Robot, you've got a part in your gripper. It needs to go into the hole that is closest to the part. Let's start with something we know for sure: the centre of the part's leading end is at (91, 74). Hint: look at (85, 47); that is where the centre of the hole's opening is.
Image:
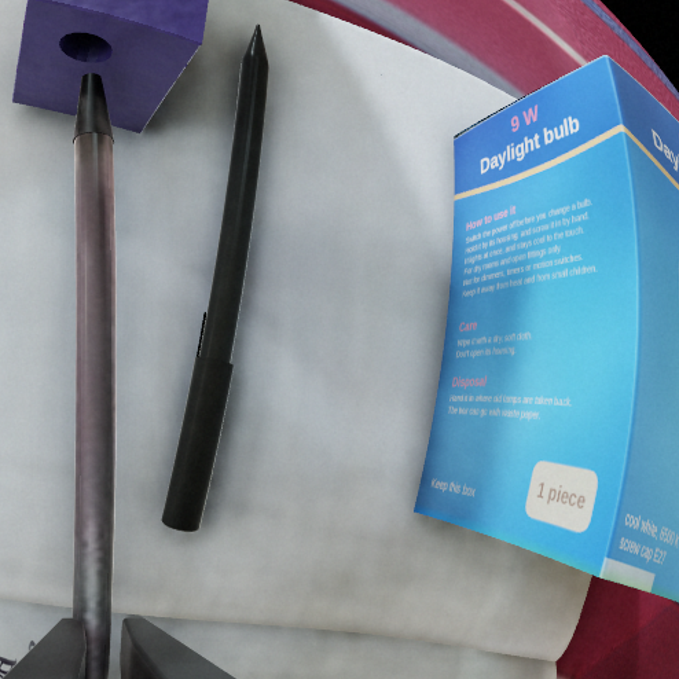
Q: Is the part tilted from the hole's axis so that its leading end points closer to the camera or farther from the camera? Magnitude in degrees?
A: Farther, 3°

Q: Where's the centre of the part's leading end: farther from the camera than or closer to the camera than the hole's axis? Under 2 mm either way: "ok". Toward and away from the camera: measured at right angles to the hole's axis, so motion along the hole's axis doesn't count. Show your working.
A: Leading end at (91, 74), hole at (85, 47)
Gap along the axis ≈ 3.0 mm
Pushed straight in, it lands at (93, 64)
Its miss has a component of 13.9 px farther from the camera
Scale that way ≈ 2.68 px/mm
Offset = 13.9 / 2.68 = 5.2 mm
Final answer: Farther

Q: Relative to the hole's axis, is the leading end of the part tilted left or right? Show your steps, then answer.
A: Leading end at (91, 74)
50 mm back along its center line: (96, 299)
If it were straight, that would be at (41, 294)
The difference has a component of 53.9 px right
At about 5.52 px/mm, that's 53.9 / 5.52 = 9.8 mm
Its tail end leans asin(9.8 / 50) = 11° that way, so its leading end points left
Final answer: Left
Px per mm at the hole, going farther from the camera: 2.8
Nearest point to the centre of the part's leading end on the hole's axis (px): (83, 58)
